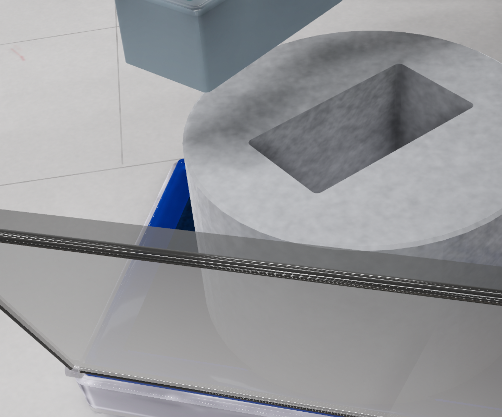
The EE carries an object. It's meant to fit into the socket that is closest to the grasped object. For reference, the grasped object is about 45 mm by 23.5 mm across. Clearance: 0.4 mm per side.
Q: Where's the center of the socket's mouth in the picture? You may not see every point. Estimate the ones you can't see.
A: [360, 123]
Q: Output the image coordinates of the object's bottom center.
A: [236, 30]
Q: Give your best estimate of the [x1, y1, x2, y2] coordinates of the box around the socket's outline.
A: [246, 62, 476, 195]
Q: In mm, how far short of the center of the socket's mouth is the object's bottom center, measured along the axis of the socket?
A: 24.8 mm
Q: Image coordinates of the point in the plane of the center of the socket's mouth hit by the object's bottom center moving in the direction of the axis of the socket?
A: [245, 125]
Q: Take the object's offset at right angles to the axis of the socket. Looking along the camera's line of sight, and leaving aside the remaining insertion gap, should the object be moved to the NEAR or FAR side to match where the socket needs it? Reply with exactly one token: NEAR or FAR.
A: NEAR
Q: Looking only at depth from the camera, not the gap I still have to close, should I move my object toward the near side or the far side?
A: Toward the near side.
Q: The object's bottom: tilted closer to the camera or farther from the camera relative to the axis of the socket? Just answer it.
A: Closer
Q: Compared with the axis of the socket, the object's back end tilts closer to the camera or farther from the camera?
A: Farther
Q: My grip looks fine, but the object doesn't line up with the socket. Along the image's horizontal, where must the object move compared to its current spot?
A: To the right of it.
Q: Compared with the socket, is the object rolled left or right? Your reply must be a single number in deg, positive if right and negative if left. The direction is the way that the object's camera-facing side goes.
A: 14
